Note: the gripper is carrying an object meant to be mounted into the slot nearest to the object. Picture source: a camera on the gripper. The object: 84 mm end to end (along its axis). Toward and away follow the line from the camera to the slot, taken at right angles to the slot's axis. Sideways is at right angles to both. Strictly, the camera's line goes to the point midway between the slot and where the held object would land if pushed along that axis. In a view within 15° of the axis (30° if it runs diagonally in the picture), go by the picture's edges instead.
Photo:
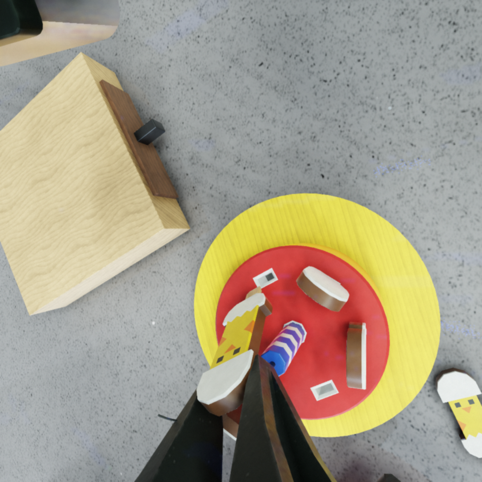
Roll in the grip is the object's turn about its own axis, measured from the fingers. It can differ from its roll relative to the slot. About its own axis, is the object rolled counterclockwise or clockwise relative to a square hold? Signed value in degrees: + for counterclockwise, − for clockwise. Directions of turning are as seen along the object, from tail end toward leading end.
-1

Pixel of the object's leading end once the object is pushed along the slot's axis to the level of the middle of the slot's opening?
[260, 286]

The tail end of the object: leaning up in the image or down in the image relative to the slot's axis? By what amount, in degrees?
down, 22°

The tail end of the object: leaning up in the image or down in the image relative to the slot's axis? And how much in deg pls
down, 22°

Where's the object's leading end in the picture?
[255, 289]

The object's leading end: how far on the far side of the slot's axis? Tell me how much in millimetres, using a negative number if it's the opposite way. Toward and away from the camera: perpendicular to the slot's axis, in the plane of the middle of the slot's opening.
5.3

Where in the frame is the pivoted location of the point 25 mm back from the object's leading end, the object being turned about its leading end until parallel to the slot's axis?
[239, 297]

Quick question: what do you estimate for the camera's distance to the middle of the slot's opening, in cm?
20.6 cm

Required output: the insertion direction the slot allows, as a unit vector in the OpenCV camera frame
[0.36, -0.03, 0.93]

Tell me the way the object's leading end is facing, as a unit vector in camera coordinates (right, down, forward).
[0.18, -0.36, 0.91]

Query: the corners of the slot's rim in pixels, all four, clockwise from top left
[254, 279], [271, 270], [275, 278], [259, 287]

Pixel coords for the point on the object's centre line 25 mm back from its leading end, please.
[248, 313]

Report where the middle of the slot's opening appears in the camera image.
[265, 278]

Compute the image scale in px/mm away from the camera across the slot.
1.6

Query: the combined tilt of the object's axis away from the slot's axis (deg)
22°
